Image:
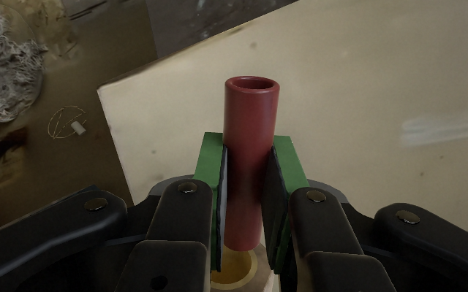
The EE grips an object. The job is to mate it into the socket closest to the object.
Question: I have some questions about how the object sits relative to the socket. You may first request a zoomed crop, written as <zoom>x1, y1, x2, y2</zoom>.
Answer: <zoom>140, 72, 360, 292</zoom>
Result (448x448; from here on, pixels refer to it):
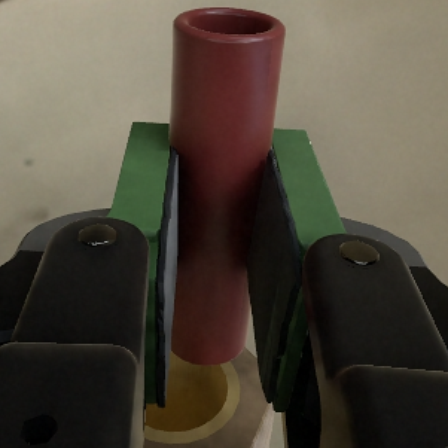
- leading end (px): [204, 334]
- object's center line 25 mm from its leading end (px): [212, 236]
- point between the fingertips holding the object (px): [215, 181]
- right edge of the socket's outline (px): [228, 388]
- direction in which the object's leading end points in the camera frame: [-0.05, 0.88, 0.47]
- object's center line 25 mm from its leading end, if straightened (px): [212, 235]
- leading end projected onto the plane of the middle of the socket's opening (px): [203, 354]
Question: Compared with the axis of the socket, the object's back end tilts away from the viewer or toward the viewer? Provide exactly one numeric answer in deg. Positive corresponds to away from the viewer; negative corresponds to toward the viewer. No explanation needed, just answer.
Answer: -0.7
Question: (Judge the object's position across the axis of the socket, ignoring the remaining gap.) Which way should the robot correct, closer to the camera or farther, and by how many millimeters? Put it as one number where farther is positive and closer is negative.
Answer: -8 mm
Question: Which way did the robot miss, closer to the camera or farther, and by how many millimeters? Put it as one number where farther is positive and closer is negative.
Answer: +8 mm
